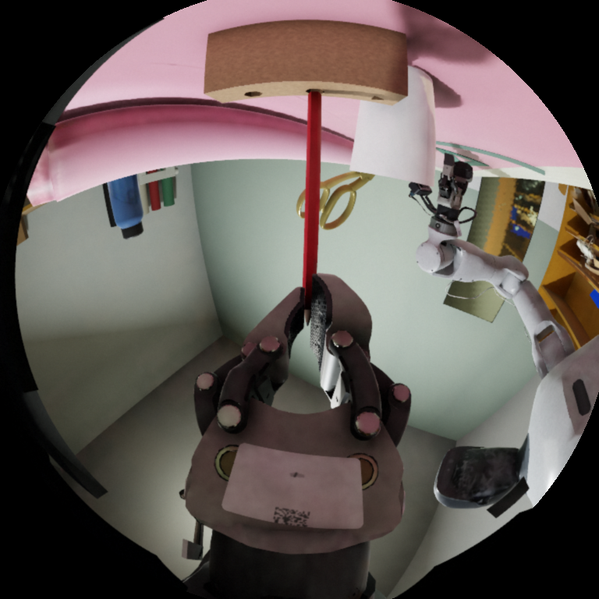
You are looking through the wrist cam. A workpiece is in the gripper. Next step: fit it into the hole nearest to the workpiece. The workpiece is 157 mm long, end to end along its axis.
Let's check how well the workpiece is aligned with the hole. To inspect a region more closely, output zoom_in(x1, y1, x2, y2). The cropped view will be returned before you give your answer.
zoom_in(270, 70, 370, 170)
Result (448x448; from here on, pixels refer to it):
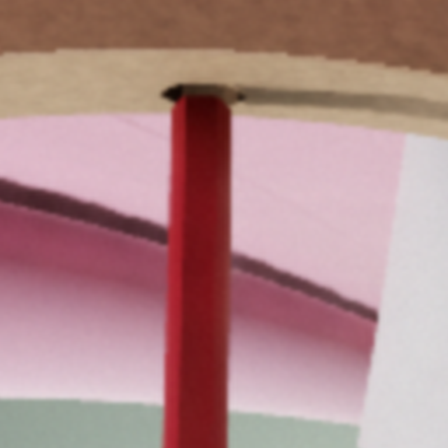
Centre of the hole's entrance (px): (202, 95)
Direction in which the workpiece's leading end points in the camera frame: [0.03, -0.95, -0.31]
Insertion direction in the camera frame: [0.02, -0.81, -0.59]
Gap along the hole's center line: 3 mm
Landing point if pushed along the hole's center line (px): (201, 92)

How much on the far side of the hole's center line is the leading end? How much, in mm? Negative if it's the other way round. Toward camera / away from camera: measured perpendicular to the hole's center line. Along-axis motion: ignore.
-2

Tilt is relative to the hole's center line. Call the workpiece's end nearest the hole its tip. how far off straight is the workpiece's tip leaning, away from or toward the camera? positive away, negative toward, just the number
+18°

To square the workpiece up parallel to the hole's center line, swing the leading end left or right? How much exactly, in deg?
0 degrees
